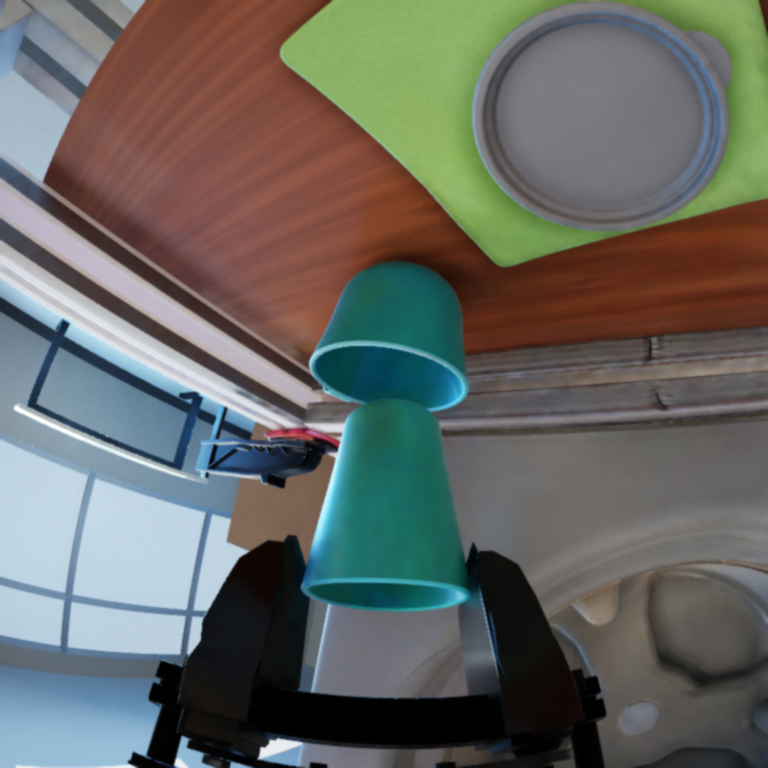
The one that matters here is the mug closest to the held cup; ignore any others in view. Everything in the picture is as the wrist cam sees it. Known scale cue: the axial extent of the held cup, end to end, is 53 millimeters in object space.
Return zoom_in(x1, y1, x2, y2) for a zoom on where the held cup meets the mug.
zoom_in(240, 250, 650, 660)
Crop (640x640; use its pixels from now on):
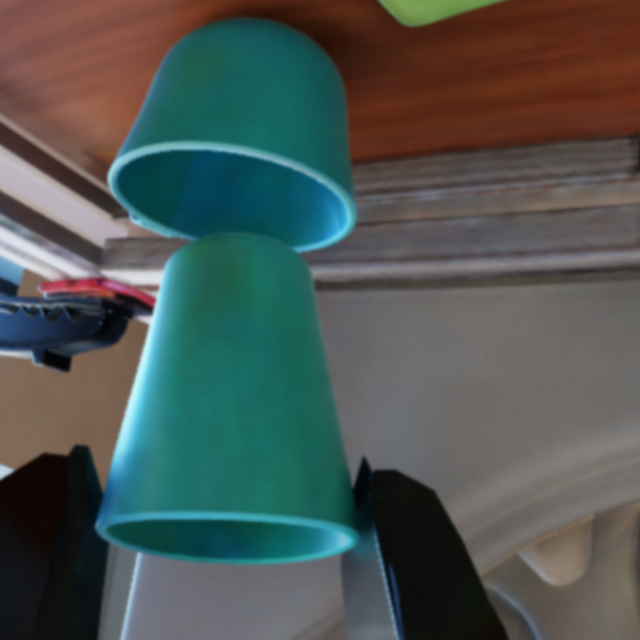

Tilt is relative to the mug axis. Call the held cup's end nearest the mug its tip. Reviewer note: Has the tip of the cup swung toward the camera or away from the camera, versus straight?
The tip has swung 20° away from the camera.

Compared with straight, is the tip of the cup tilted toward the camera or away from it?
The tip is tilted 20° away from the camera.

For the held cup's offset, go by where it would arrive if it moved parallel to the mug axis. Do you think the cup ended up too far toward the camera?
Yes

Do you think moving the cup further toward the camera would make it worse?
Yes

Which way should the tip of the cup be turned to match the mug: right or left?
Right

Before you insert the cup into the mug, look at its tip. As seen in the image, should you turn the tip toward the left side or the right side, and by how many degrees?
The right side, 6 degrees

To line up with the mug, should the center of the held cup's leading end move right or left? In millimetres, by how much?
4.1 mm left

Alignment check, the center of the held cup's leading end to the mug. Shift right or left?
left
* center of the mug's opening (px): (230, 209)
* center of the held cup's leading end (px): (238, 277)
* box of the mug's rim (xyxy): [115, 150, 348, 251]
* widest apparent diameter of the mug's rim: 236 px
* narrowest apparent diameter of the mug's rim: 93 px
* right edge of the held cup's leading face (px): (311, 284)
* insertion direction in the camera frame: [0.17, -0.91, 0.38]
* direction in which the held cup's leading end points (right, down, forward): [0.04, -0.74, 0.67]
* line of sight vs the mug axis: 67°
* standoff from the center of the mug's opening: 19.4 mm
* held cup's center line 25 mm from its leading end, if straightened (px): (216, 400)
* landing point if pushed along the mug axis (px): (252, 191)
